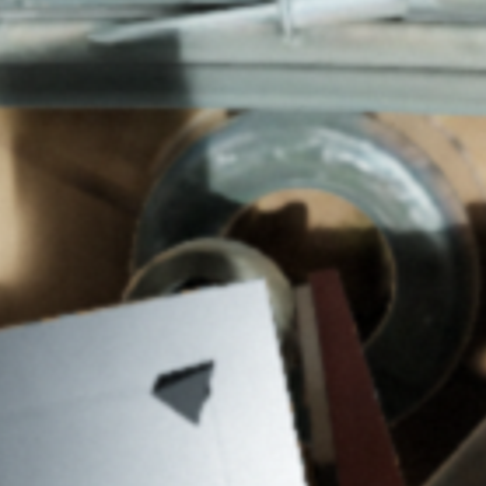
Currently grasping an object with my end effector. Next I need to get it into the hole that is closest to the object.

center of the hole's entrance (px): [299, 285]
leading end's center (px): [212, 326]
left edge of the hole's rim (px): [186, 282]
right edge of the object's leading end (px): [301, 329]
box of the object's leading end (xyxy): [126, 237, 301, 414]
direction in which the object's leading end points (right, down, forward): [0.14, -0.14, 0.98]

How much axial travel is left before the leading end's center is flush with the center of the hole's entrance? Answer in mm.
Can't tell exactly when looking along the axis: probably 7 to 27 mm. A look from the side would help.
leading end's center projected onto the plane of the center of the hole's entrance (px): [239, 287]

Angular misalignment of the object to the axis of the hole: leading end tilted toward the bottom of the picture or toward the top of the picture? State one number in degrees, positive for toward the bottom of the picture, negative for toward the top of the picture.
8
